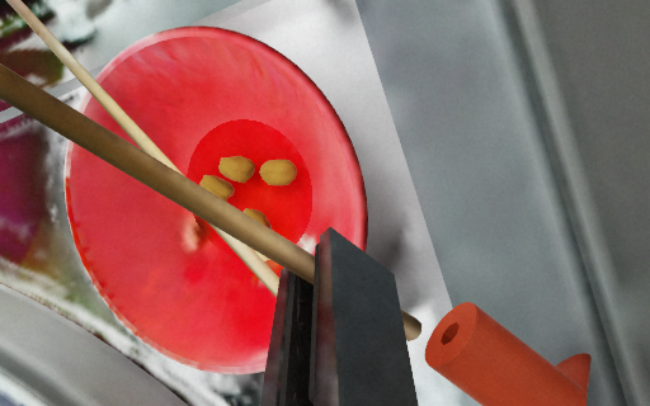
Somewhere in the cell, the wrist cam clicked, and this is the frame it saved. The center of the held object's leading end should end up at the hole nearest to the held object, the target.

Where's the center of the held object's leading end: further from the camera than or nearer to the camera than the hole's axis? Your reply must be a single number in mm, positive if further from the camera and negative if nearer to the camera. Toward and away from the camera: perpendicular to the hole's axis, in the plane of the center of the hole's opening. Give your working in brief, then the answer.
Leading end at (415, 331), hole at (449, 333)
Gap along the axis ≈ 10.2 mm
Pushed straight in, it lands at (443, 352)
Its miss has a component of 5.9 px nearer to the camera
Scale that way ≈ 1.54 px/mm
Offset = 5.9 / 1.54 = 3.8 mm
So: -3.8
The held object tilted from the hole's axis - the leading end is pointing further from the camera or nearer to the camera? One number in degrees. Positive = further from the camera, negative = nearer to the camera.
17
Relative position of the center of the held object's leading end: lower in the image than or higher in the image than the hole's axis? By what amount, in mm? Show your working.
Leading end at (415, 331), hole at (449, 333)
Gap along the axis ≈ 10.2 mm
Pushed straight in, it lands at (443, 352)
Its miss has a component of 19.2 px toward the bottom of the picture
Scale that way ≈ 3.52 px/mm
Offset = 19.2 / 3.52 = 5.5 mm
So: Lower, 5.5 mm
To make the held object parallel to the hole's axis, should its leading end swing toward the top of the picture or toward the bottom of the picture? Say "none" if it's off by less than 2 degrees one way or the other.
Down
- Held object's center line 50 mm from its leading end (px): (278, 248)
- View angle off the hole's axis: 65 degrees
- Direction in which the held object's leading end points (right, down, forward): [0.74, 0.50, 0.46]
